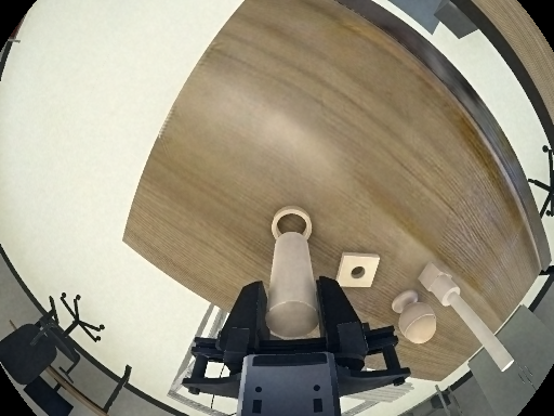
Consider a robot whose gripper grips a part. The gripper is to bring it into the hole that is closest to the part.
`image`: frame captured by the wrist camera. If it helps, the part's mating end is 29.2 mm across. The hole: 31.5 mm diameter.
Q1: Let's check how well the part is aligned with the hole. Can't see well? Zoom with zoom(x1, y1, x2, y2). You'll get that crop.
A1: zoom(230, 190, 380, 340)
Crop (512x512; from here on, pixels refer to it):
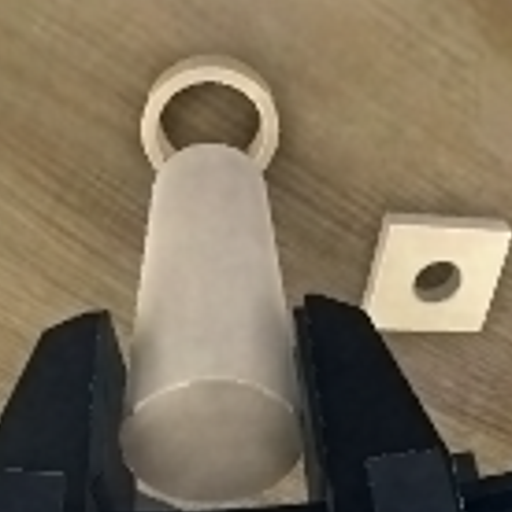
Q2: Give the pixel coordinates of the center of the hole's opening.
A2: (210, 133)
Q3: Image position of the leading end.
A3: (209, 194)
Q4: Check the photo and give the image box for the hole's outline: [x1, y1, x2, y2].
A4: [155, 81, 265, 183]
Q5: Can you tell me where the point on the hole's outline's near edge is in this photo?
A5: (210, 81)
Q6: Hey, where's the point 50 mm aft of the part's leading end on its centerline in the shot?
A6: (211, 305)
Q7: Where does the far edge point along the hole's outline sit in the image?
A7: (209, 183)
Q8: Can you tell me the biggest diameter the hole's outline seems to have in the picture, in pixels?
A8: 110 px
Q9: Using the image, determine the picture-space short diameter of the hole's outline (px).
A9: 101 px
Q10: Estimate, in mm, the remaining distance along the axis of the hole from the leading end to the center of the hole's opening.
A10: Unclear from this far: roughly 14 to 38 mm. A closer look would help.
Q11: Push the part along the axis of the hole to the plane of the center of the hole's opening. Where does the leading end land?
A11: (209, 145)
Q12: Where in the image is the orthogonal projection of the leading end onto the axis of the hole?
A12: (209, 180)
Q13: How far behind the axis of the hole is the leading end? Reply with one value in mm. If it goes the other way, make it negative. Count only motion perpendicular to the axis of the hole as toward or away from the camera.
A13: 4.0
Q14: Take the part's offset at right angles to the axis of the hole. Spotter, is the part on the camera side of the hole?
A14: No
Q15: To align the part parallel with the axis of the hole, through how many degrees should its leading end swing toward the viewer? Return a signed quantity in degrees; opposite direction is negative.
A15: 0
